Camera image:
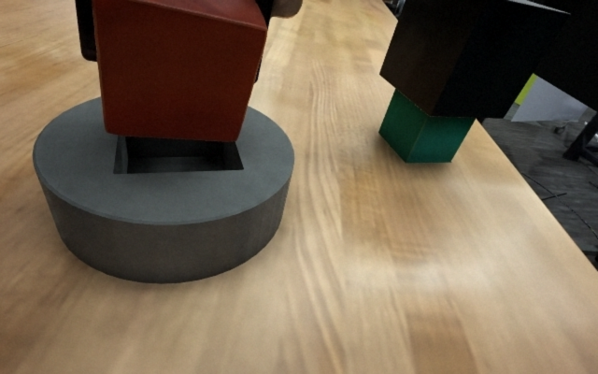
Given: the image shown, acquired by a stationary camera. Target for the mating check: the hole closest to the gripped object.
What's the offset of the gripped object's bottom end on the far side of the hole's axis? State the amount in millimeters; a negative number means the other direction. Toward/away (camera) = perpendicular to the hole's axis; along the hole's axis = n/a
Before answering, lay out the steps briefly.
Leading end at [172, 101], hole at [179, 138]
Gap along the axis ≈ 16.4 mm
Pushed straight in, it lands at [173, 133]
Its miss has a component of 5.0 px away from the camera
Scale that way ≈ 1.13 px/mm
Offset = 5.0 / 1.13 = 4.4 mm
Answer: 4.4

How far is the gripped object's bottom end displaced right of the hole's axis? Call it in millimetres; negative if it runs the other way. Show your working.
Leading end at [172, 101], hole at [179, 138]
Gap along the axis ≈ 16.4 mm
Pushed straight in, it lands at [173, 133]
Its miss has a component of 5.1 px left
Scale that way ≈ 2.28 px/mm
Offset = 5.1 / 2.28 = 2.2 mm
Answer: -2.2

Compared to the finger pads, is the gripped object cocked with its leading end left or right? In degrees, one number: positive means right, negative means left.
0

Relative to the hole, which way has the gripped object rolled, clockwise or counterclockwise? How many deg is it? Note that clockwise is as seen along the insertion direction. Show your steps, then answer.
Across its leading end, its midline runs from [107, 94] to [228, 107]
Matched to the hole, that would run from [107, 93] to [228, 107]
So it's rolled about 1° counterclockwise
Answer: 1 degree counterclockwise

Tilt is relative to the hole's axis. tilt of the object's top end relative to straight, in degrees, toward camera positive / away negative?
+11°

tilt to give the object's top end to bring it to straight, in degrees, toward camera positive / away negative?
-11°

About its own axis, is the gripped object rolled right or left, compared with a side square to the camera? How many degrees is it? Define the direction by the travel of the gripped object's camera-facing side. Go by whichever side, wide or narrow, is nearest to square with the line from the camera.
6 degrees right

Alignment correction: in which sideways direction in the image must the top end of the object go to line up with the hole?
Left

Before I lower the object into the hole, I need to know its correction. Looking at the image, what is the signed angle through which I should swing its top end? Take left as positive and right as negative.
6°
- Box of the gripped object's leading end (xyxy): [104, 60, 237, 143]
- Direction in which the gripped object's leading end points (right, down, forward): [-0.34, 0.64, 0.69]
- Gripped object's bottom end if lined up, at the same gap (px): [178, 106]
